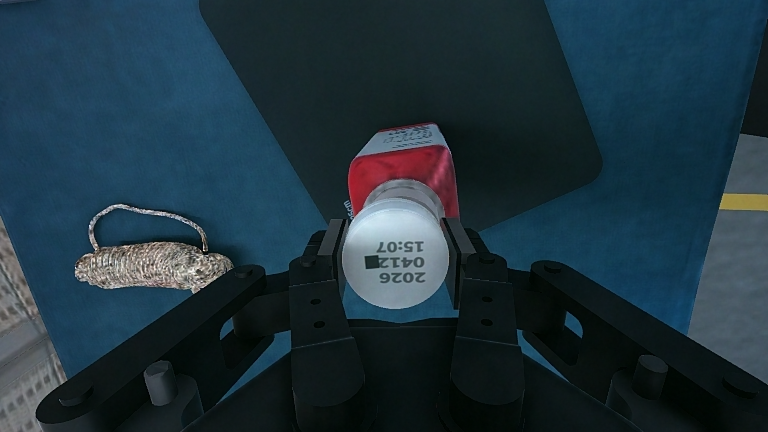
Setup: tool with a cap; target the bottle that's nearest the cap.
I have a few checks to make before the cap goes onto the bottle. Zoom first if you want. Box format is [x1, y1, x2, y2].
[290, 140, 460, 310]
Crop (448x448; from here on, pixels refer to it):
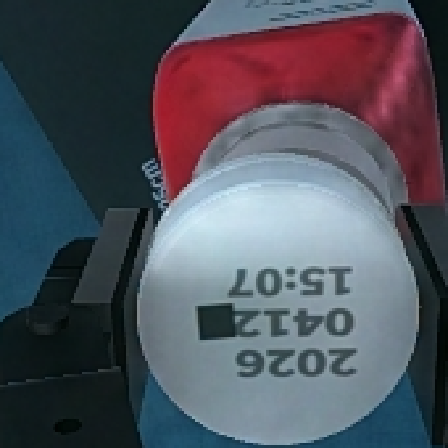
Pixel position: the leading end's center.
(275, 279)
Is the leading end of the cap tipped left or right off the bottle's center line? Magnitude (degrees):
left, 4.5°
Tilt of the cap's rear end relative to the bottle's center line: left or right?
right
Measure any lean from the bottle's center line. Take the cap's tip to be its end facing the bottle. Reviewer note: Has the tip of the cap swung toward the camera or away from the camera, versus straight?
The tip has swung 5.2° away from the camera.
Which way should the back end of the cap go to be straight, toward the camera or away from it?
Away from the camera, by 5.2°.
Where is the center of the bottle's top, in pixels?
(293, 245)
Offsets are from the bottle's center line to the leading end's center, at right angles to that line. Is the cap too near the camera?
No
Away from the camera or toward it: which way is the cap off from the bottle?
away
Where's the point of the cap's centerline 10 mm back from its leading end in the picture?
(277, 302)
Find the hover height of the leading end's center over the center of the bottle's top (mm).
12.2 mm
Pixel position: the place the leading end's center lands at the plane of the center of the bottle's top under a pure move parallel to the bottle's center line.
(280, 250)
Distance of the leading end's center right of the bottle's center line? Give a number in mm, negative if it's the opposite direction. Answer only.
-2.1
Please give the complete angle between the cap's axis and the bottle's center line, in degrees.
6.9°
